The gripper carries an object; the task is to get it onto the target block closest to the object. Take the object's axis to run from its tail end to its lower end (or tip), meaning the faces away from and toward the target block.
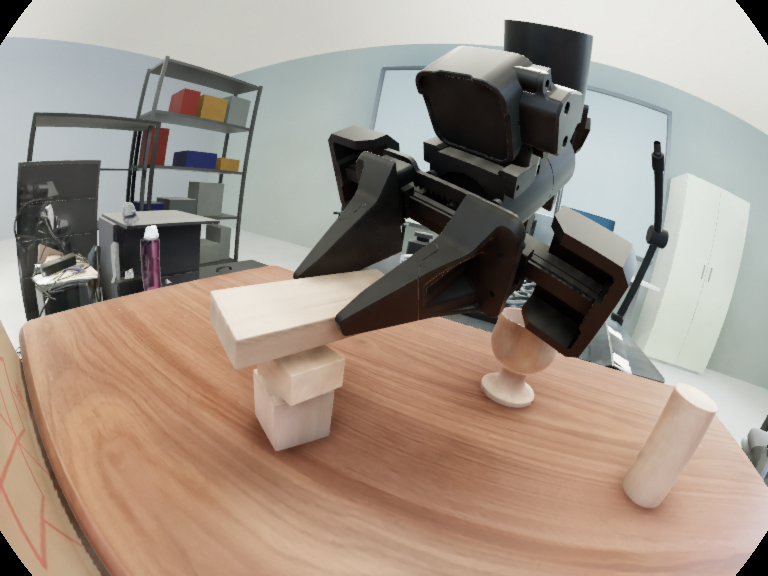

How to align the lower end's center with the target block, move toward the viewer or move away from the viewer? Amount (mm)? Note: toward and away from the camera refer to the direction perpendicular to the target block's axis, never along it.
toward, 7 mm

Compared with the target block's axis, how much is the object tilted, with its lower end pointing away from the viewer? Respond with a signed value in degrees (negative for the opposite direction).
13

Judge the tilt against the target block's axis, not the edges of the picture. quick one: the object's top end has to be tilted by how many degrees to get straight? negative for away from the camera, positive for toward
-13°
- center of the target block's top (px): (300, 350)
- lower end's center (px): (317, 321)
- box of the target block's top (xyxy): [255, 331, 347, 376]
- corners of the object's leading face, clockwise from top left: (209, 320), (369, 290), (405, 320), (235, 371)
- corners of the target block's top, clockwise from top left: (255, 342), (308, 331), (347, 358), (290, 376)
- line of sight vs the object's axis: 54 degrees
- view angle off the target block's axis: 61 degrees
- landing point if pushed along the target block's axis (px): (315, 344)
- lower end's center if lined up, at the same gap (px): (302, 327)
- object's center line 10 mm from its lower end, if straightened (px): (319, 300)
